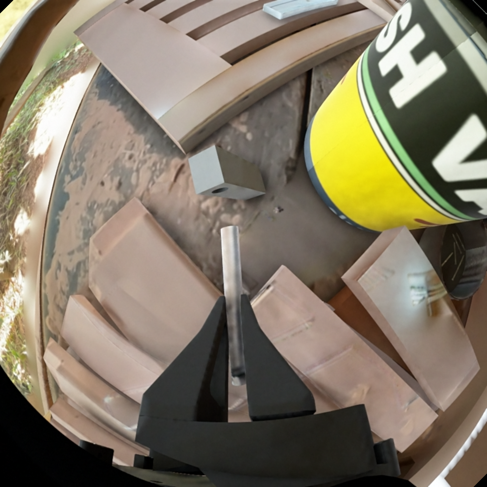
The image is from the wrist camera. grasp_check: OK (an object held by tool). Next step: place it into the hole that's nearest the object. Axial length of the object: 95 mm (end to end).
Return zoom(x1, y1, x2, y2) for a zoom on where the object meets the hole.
zoom(160, 130, 310, 280)
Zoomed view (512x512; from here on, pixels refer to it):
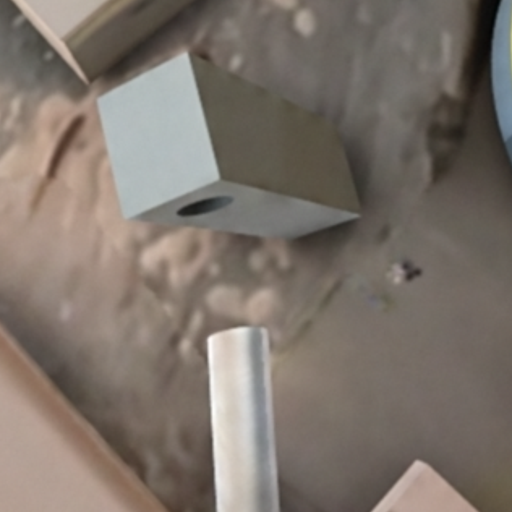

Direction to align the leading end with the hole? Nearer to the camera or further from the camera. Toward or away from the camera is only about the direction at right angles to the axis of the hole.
further

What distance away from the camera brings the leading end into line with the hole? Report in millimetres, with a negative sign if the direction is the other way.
15

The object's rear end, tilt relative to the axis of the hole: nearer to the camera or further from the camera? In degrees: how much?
nearer, 11.4 deg

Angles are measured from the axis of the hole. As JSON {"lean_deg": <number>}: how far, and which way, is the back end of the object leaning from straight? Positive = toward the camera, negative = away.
{"lean_deg": 11.4}

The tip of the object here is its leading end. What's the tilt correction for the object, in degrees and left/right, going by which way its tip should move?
10.5° left

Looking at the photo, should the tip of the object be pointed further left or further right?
It should be pointed further left.
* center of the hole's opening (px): (205, 206)
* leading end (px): (238, 332)
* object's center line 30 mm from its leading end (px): (249, 501)
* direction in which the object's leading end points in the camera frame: [-0.07, -0.98, 0.20]
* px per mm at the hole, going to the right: 5.0
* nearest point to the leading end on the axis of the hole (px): (238, 338)
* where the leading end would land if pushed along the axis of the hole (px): (201, 187)
